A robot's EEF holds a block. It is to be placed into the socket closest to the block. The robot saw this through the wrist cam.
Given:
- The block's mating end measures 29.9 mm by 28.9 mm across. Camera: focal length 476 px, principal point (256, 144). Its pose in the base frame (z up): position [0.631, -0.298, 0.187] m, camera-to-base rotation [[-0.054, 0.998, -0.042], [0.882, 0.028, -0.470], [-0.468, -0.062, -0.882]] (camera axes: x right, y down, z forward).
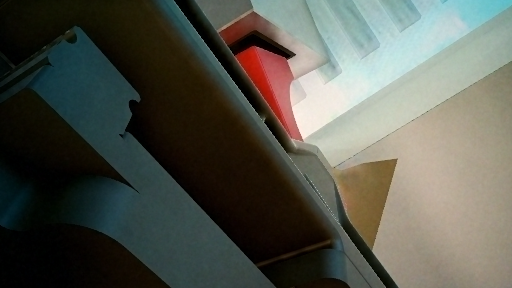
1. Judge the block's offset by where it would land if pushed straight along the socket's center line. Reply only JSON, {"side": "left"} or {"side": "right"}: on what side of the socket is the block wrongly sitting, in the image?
{"side": "left"}

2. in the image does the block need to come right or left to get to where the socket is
right

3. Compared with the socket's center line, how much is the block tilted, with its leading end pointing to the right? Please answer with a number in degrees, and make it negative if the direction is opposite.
-1.8

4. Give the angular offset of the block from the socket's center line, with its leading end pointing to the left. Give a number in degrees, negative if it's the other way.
1.8

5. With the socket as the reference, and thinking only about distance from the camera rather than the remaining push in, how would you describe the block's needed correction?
Further from the camera

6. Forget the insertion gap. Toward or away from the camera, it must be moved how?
Away from the camera

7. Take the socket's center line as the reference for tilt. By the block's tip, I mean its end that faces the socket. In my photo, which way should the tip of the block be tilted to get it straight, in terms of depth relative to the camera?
Away from the camera

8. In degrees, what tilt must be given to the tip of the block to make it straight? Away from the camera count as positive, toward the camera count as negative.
+5.6°

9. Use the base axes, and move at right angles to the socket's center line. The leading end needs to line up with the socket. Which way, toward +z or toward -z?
-z

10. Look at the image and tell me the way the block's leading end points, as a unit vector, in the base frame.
[-0.91, -0.41, 0.10]

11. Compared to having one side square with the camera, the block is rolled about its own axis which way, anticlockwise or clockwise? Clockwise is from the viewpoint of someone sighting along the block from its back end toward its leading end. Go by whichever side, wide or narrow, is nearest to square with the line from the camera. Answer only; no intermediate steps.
anticlockwise

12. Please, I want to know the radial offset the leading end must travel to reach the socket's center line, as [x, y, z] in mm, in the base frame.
[0.1, -0.1, -2.0]

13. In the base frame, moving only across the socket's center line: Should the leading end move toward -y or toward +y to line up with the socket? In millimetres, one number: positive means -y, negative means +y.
0.1
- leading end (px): (235, 70)
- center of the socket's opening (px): (236, 66)
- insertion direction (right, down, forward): [-0.32, -0.92, 0.24]
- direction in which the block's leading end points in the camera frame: [-0.36, -0.92, 0.14]
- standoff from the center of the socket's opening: 2.0 mm
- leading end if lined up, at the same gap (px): (238, 71)
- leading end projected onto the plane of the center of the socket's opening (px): (233, 65)
